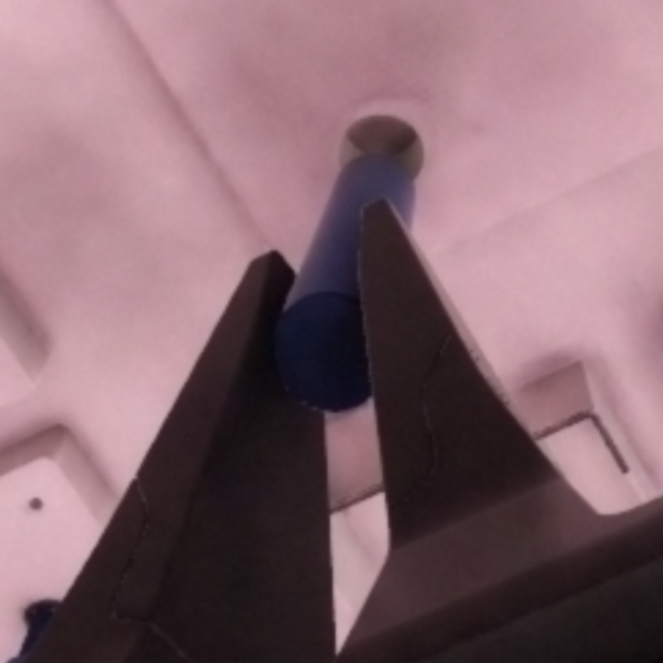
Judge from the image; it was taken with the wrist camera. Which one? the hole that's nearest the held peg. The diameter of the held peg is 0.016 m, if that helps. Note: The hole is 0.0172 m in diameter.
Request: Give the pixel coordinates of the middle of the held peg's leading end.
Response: x=375, y=194
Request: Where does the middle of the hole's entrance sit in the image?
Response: x=380, y=154
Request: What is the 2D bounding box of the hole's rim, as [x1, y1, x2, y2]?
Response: [337, 115, 423, 193]
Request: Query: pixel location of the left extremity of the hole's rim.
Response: x=337, y=152
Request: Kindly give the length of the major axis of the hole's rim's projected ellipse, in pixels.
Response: 86 px
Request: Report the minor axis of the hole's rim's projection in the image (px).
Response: 78 px
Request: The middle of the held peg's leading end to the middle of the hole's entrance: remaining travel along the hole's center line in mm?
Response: 7.7 mm
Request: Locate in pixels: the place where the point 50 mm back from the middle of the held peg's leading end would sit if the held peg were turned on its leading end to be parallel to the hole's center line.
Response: x=364, y=420
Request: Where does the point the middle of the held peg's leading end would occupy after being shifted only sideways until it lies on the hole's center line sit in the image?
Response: x=380, y=177
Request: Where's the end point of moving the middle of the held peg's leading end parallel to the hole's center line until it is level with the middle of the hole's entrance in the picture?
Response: x=376, y=171
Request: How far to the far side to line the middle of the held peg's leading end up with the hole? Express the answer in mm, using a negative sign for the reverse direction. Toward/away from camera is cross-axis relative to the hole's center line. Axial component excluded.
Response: -3.7
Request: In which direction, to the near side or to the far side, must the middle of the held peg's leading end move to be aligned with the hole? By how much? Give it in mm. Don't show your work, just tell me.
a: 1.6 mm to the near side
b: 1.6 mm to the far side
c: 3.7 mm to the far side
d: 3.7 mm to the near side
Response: d
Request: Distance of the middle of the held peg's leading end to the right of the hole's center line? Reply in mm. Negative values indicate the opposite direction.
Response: -0.8
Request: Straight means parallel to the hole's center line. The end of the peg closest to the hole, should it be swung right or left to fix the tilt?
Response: It should be swung left.
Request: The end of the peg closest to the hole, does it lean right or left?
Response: It leans right.
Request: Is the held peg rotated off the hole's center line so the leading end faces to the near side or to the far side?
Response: Far side
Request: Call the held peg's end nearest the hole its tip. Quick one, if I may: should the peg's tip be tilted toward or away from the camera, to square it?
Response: Toward
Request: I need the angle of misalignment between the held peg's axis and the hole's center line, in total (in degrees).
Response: 12 degrees
